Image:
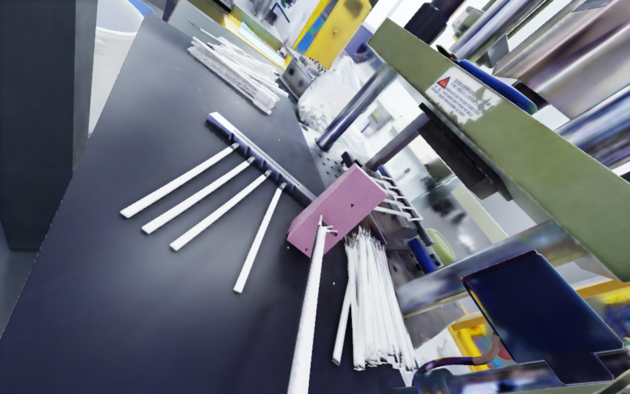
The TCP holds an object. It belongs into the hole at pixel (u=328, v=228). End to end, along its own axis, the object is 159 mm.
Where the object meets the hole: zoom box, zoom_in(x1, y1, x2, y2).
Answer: zoom_in(260, 190, 400, 330)
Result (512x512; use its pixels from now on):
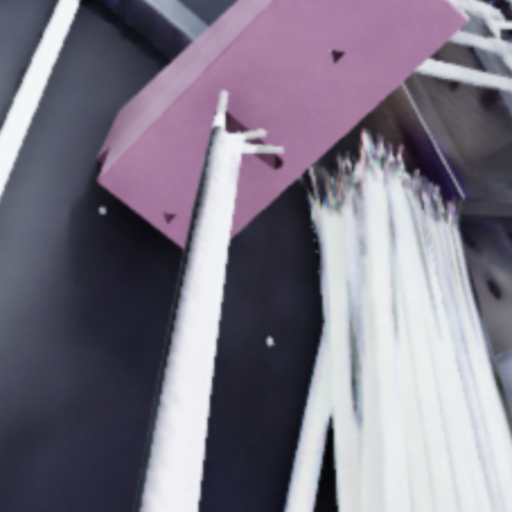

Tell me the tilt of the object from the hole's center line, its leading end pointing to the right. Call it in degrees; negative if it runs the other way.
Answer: 1

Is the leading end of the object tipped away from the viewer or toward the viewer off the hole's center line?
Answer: toward

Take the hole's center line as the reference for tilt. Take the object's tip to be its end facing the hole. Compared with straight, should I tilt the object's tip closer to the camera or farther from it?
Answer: Farther from the camera.

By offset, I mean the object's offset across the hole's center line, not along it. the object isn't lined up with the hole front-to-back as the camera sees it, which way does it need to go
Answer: back, away from the camera

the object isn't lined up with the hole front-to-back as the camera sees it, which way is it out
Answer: forward, toward the camera

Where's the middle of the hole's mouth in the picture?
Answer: (248,140)

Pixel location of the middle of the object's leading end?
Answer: (252,122)

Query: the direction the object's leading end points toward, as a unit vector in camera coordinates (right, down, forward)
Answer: [0.10, -0.36, 0.93]

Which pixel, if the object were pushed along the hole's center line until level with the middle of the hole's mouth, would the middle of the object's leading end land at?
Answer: (254,88)

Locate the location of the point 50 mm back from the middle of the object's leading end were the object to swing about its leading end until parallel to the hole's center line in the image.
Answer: (247,240)

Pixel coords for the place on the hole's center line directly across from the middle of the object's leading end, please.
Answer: (246,179)
